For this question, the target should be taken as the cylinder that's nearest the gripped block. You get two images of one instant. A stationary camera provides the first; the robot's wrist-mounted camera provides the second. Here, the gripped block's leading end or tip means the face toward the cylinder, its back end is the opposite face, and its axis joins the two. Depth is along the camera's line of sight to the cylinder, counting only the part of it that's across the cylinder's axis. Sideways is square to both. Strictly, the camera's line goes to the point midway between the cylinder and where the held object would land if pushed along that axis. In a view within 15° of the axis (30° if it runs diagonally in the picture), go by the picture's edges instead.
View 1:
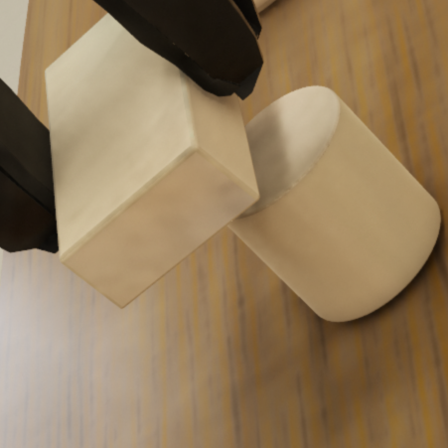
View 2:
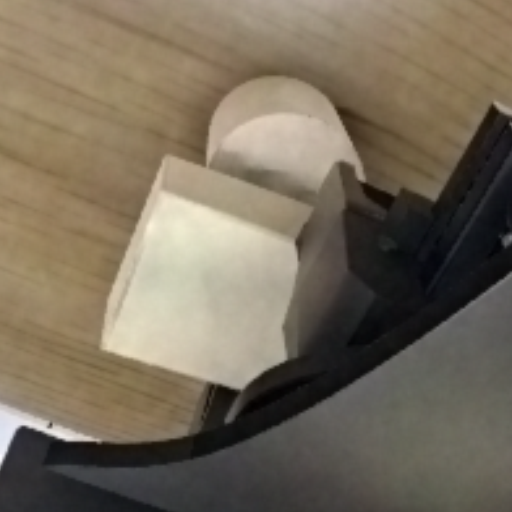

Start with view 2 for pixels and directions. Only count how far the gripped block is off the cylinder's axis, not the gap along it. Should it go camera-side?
Yes.
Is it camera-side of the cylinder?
No.
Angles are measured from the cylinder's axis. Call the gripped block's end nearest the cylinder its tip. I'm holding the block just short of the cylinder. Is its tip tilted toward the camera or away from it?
Toward the camera.
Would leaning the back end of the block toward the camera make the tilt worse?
No
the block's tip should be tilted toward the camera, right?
no
